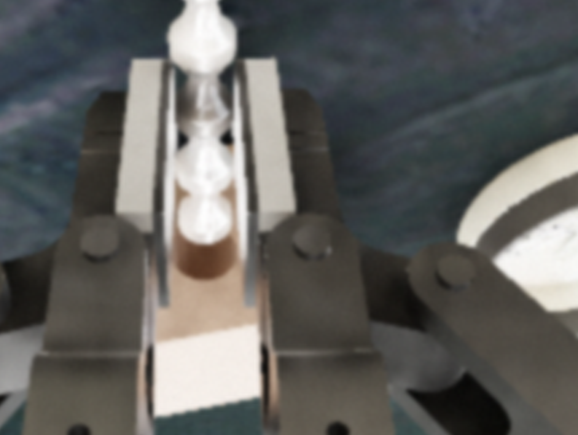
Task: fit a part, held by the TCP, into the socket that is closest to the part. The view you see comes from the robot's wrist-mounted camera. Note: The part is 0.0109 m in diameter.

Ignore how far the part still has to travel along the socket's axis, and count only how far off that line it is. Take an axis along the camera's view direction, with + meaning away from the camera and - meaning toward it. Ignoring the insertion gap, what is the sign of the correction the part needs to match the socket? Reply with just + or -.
-
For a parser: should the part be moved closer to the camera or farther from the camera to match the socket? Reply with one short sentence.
It should be moved closer to the camera.
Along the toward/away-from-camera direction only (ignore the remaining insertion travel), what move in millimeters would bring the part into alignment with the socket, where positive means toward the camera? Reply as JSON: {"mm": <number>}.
{"mm": 6.7}
